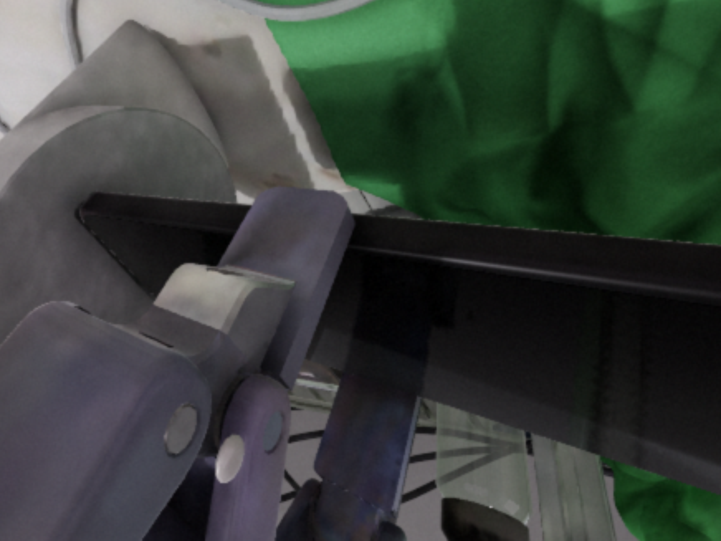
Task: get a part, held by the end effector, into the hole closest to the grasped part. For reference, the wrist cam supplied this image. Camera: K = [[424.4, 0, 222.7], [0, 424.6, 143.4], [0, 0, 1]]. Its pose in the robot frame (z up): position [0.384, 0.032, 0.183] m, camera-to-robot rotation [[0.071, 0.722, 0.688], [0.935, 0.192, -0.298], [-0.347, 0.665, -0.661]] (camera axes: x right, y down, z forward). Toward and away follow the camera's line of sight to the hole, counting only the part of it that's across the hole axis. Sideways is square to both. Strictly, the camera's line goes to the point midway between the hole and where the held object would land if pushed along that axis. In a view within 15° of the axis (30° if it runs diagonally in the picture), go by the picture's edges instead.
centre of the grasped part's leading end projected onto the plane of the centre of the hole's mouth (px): x=123, y=254

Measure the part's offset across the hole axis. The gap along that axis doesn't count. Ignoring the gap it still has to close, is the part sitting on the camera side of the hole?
Yes

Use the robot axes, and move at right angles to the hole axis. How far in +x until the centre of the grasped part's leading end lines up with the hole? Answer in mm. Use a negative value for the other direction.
7.3

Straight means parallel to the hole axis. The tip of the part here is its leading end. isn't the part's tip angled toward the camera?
yes

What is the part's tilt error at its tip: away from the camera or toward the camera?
The tip is off by 2° toward the camera.
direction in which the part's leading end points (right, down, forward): [-0.79, 0.02, 0.62]
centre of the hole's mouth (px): x=137, y=261

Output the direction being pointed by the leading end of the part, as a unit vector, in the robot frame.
[0.38, -0.92, -0.13]
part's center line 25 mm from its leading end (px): x=178, y=269

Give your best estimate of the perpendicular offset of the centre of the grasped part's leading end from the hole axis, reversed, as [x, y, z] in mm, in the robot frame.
[7.3, 3.6, -2.3]
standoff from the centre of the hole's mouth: 6.6 mm
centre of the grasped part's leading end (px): x=132, y=258

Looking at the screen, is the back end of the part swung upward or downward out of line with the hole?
upward

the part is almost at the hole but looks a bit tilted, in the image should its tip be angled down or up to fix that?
its tip should be angled up.

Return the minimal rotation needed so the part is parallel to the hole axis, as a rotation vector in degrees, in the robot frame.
[8, 3, -1]
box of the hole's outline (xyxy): [71, 188, 188, 321]
